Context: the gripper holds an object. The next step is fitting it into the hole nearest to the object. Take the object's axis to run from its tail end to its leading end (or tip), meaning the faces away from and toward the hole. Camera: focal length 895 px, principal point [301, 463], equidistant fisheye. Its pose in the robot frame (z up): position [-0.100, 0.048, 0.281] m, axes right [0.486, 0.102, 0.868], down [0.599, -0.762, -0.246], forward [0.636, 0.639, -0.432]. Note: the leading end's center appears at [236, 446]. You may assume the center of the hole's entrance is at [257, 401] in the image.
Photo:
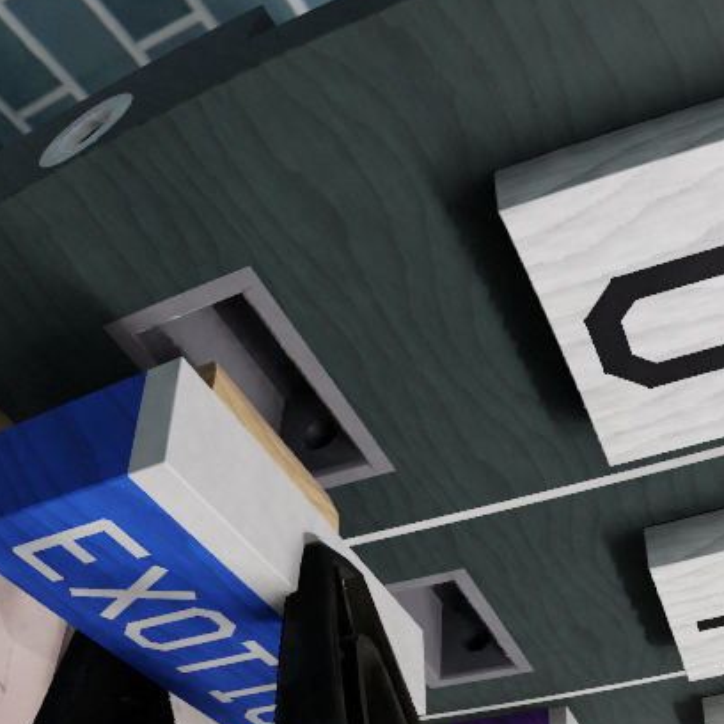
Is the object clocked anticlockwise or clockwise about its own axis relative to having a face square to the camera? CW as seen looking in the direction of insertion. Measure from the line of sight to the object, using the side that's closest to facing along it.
Anticlockwise
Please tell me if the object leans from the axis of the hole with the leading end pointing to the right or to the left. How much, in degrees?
Left, 5°
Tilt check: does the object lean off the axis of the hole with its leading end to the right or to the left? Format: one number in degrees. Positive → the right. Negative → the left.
-5
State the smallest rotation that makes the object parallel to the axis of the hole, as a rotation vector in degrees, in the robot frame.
[4, 0, -3]
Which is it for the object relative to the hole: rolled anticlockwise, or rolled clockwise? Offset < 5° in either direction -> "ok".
ok
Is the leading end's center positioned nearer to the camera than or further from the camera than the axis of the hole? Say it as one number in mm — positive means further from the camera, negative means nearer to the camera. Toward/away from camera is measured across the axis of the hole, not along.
3.3
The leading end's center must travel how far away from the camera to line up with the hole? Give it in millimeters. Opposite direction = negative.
-3.3
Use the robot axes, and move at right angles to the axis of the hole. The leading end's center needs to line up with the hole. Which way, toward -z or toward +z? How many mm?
+z, 3.6 mm
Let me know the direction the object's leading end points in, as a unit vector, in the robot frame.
[-0.06, 1.00, -0.05]
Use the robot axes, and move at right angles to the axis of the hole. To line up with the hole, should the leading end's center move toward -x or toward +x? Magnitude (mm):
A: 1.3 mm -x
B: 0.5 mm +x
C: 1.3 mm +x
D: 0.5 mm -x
A
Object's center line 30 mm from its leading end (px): [221, 606]
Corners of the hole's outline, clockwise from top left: [135, 334], [241, 292], [367, 462], [269, 488]
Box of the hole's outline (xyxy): [135, 292, 367, 488]
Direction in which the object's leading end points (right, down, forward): [0.03, -0.78, 0.62]
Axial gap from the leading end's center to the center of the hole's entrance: 7.7 mm
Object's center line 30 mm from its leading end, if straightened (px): [204, 603]
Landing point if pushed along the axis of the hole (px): [243, 412]
